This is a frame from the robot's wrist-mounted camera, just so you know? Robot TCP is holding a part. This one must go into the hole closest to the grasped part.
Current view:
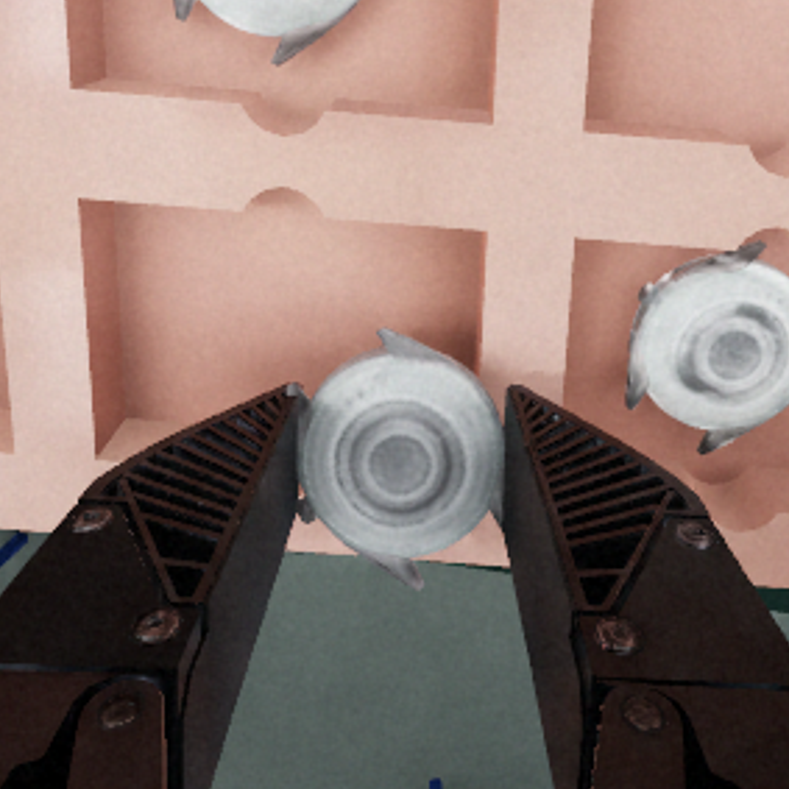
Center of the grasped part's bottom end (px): x=402, y=441
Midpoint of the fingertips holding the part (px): x=401, y=442
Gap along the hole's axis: 8 mm
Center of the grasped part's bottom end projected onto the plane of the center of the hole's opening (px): x=404, y=418
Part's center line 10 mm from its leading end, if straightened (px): x=400, y=472
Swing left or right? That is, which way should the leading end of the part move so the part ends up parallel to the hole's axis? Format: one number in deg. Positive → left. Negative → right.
2
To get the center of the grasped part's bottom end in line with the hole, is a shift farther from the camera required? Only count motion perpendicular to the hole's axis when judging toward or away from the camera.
No
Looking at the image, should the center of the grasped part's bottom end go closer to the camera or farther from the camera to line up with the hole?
Closer
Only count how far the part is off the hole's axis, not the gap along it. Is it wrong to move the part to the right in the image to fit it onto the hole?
Yes
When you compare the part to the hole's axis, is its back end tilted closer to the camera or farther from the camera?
Closer
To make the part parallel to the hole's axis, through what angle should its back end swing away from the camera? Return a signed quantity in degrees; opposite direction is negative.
10
